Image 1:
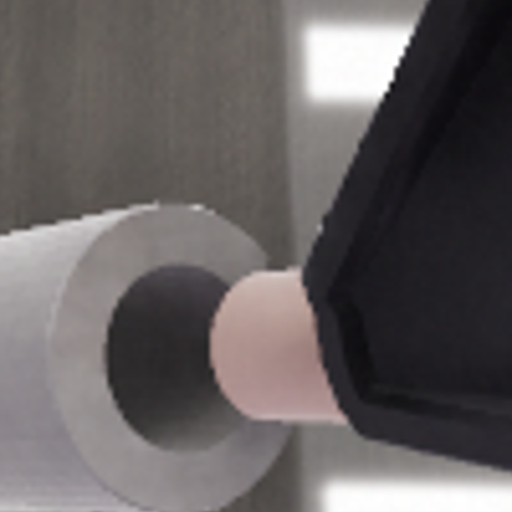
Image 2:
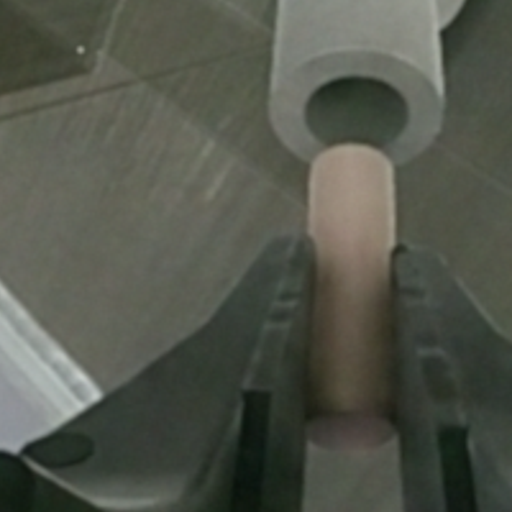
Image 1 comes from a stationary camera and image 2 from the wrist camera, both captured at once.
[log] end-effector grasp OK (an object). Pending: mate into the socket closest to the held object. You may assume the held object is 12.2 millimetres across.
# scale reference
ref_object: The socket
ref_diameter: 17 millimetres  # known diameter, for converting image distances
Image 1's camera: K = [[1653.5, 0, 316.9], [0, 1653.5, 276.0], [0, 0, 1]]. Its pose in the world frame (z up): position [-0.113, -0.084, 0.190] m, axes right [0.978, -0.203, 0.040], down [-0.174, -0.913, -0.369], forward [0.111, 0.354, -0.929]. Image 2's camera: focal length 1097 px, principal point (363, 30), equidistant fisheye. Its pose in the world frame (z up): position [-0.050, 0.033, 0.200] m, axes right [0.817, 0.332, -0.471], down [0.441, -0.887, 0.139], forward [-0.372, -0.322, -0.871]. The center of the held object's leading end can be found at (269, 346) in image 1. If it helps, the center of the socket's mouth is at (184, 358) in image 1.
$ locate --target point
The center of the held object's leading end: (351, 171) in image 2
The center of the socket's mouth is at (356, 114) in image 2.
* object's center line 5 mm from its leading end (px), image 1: (308, 345)
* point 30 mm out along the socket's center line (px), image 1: (419, 337)
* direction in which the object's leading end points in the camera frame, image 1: [-0.66, 0.05, 0.75]
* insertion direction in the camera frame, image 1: [-0.65, 0.09, 0.75]
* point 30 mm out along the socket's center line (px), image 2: (355, 262)
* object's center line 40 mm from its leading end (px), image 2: (349, 406)
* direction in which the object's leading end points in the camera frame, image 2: [0.00, -0.67, 0.74]
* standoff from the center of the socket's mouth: 12.9 mm
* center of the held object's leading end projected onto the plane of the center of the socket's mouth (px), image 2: (352, 112)
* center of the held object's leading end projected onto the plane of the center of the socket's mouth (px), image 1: (177, 354)

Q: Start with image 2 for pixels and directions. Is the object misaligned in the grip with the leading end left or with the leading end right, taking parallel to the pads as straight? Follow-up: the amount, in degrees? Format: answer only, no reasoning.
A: 0°

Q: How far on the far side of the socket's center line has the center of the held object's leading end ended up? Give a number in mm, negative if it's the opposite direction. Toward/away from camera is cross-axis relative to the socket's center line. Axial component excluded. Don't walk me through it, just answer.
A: -0.5

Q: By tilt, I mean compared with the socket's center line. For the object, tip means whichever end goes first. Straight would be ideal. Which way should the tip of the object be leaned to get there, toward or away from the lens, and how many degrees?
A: Away from the lens, 2°

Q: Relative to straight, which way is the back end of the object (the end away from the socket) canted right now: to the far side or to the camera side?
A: Far side
